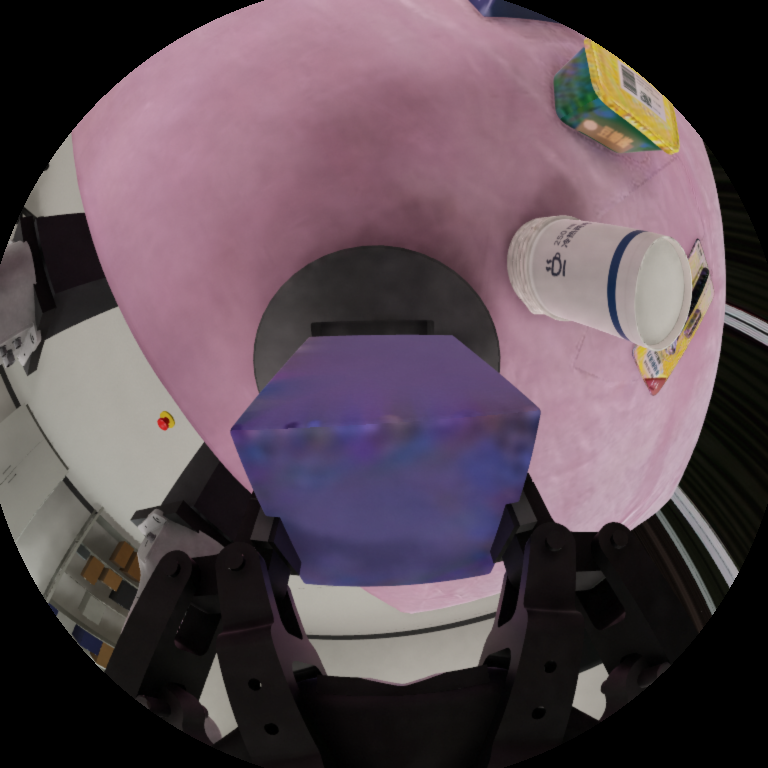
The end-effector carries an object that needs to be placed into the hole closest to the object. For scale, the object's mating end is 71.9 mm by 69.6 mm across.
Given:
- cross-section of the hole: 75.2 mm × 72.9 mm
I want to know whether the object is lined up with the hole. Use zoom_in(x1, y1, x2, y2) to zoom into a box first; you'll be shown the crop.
zoom_in(180, 250, 530, 600)
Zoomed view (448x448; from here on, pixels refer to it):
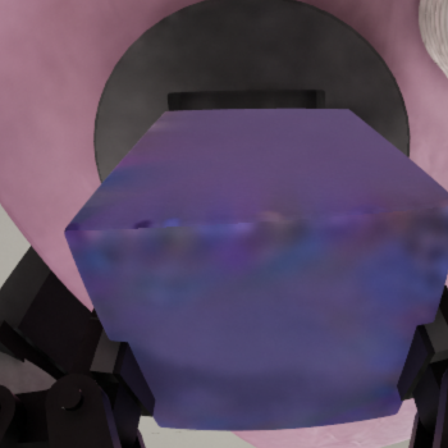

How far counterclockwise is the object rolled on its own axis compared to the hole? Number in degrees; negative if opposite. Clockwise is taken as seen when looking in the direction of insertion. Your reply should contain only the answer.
0

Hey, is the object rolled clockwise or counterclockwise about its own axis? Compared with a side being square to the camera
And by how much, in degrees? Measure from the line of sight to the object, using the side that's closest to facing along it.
1° clockwise

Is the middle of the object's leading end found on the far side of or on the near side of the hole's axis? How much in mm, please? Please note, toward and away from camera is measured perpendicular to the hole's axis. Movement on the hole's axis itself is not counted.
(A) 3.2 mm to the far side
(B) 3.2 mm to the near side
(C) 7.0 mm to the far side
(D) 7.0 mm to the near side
B

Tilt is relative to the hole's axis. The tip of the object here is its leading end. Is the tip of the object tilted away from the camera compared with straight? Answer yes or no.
yes

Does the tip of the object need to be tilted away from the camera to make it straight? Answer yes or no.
no

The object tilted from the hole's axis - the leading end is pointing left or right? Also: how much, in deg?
0°

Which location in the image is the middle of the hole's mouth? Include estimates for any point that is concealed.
[250, 167]

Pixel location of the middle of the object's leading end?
[261, 200]

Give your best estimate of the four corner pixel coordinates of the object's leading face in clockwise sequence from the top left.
[164, 110], [356, 107], [340, 271], [184, 274]

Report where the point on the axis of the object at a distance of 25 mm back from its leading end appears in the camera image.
[263, 234]

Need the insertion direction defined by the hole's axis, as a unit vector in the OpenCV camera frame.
[-0.01, -0.46, 0.89]

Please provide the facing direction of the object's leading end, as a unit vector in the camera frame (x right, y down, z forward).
[-0.02, -0.37, 0.93]

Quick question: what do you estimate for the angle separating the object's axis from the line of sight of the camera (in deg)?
26

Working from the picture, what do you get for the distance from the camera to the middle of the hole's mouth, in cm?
16.8 cm

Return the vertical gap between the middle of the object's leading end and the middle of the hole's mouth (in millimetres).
34.5

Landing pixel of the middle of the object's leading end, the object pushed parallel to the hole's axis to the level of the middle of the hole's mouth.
[261, 161]
